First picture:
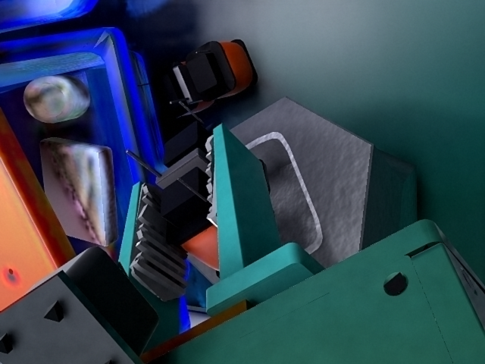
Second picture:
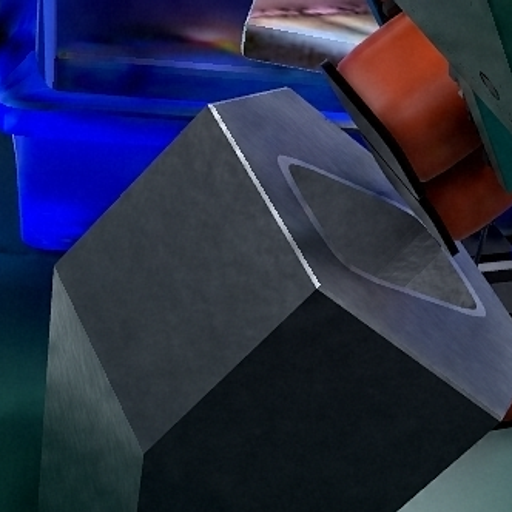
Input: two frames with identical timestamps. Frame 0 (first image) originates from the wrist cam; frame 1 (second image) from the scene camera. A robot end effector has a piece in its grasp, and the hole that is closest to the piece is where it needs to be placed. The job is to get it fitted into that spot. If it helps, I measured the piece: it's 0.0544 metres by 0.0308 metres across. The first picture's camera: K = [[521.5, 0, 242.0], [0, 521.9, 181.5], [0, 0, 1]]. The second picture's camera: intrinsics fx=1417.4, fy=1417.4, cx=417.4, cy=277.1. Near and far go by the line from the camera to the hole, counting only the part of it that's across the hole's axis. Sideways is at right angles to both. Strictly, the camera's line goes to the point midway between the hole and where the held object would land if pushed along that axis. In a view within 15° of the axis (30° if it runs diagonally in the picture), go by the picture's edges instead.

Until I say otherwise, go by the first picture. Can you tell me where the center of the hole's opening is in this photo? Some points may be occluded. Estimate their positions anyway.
[267, 200]
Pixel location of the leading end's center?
[243, 217]
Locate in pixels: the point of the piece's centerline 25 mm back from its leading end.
[203, 184]
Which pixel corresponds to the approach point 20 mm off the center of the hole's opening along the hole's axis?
[245, 186]
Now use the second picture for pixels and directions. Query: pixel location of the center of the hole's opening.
[387, 239]
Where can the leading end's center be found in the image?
[388, 165]
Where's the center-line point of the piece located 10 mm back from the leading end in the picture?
[425, 137]
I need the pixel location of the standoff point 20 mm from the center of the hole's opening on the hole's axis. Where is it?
[451, 178]
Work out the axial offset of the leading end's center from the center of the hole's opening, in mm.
12 mm
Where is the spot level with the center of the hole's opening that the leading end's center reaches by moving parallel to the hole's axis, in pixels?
[349, 204]
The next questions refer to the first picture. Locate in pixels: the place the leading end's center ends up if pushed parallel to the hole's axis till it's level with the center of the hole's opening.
[257, 224]
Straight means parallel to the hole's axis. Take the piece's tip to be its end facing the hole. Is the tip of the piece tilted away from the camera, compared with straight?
No
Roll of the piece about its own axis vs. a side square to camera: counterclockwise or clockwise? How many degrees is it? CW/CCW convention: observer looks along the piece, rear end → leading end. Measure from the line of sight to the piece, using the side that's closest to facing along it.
Clockwise, 31 degrees
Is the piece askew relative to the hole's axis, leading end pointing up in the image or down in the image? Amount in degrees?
Down, 8 degrees
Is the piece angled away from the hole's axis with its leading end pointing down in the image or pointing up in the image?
Down
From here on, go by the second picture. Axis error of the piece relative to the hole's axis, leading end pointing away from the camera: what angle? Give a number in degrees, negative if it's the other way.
-20
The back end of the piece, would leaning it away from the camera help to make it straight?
No
